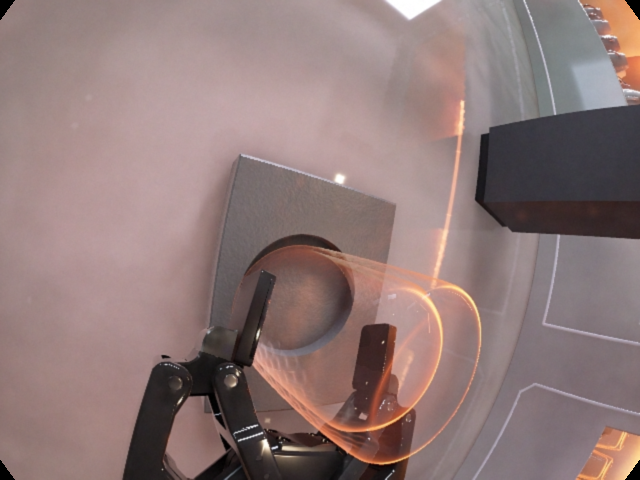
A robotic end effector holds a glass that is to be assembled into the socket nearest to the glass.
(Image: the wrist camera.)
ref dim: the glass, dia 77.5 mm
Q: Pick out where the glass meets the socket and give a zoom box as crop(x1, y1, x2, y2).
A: crop(160, 100, 470, 410)
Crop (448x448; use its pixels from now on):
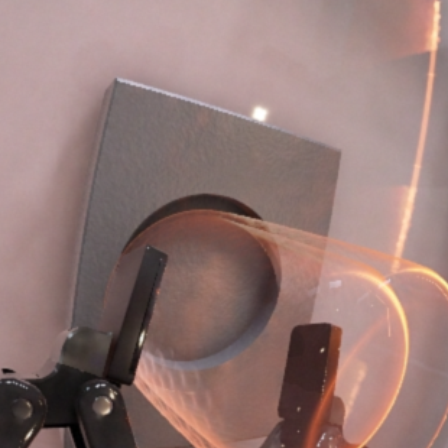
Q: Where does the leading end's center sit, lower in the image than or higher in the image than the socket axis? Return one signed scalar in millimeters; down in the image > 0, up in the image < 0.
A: 4.3
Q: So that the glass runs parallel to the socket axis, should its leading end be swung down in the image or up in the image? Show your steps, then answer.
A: Leading end at (200, 307)
50 mm back along its center line: (274, 350)
If it were straight, that would be at (272, 357)
The difference has a component of 6.5 px up in the image
At about 3.08 px/mm, that's 6.5 / 3.08 = 2.1 mm
Its tail end leans asin(2.1 / 50) = 2° that way, so its leading end points down in the image
Answer: up
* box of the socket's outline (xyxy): [114, 194, 281, 370]
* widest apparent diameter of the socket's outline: 182 px
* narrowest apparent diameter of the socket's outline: 161 px
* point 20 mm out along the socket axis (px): (227, 299)
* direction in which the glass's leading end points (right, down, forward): [-0.49, -0.01, 0.87]
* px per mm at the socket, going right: 2.1
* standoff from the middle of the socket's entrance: 13.2 mm
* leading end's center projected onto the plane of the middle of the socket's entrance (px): (188, 298)
